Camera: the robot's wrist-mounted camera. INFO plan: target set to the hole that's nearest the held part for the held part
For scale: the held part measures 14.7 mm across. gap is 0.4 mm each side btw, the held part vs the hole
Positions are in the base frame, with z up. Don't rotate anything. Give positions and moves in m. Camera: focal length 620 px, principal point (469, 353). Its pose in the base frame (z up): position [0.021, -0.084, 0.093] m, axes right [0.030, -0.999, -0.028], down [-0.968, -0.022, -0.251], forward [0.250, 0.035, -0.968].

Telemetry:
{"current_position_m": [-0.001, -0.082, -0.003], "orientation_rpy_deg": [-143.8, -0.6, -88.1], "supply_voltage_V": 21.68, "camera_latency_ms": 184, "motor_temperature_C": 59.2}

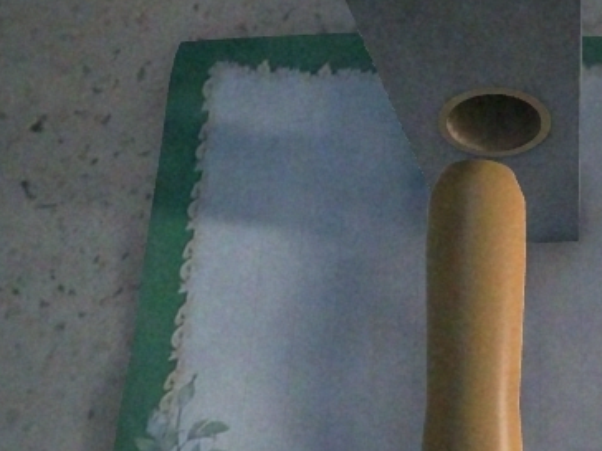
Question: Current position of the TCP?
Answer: [-0.001, -0.082, -0.003]
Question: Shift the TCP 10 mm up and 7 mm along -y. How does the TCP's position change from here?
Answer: [0.000, -0.007, 0.010]
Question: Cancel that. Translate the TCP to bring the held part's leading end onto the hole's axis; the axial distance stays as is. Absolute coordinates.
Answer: [-0.001, -0.084, -0.009]
